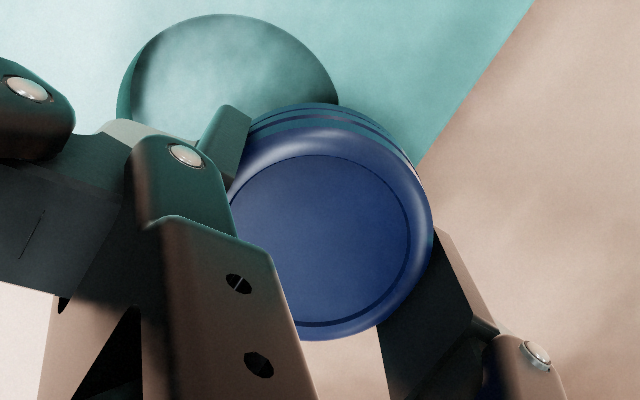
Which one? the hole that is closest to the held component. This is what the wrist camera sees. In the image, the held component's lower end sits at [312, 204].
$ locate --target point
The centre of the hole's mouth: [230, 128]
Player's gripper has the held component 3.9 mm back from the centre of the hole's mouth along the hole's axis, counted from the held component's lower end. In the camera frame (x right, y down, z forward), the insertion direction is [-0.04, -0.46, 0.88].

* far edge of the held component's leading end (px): [303, 294]
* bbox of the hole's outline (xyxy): [116, 13, 342, 225]
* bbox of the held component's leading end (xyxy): [208, 101, 416, 295]
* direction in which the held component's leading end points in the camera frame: [-0.03, -0.38, 0.93]
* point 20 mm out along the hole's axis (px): [220, 169]
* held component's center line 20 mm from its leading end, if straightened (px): [315, 255]
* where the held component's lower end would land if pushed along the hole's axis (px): [312, 196]

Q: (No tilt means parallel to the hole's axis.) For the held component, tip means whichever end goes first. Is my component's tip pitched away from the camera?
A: Yes.

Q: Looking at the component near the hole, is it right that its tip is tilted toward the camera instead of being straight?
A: No

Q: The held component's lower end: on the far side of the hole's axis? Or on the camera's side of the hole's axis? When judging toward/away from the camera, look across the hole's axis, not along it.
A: far side

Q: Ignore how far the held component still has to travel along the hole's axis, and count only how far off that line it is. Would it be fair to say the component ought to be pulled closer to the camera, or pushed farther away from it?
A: pulled

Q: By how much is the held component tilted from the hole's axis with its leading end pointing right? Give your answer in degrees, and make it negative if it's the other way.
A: 1
